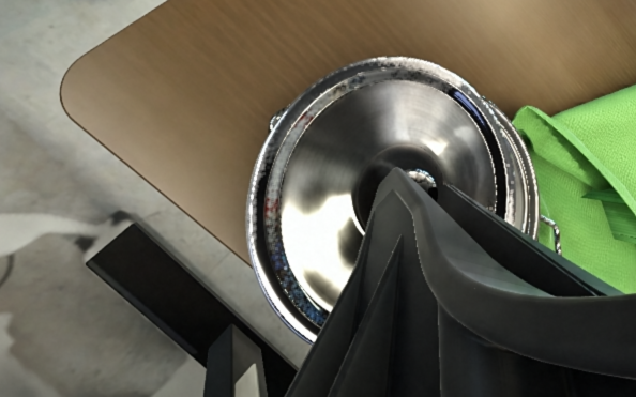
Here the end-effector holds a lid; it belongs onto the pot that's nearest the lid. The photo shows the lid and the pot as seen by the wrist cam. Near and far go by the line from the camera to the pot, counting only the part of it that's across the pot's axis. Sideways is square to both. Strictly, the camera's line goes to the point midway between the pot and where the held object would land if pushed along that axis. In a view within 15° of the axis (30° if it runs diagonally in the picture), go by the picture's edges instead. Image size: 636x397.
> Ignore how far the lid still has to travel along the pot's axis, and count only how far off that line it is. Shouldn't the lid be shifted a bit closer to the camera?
No
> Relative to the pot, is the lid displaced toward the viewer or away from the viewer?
Toward the viewer
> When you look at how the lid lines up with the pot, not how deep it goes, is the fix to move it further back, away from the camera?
Yes
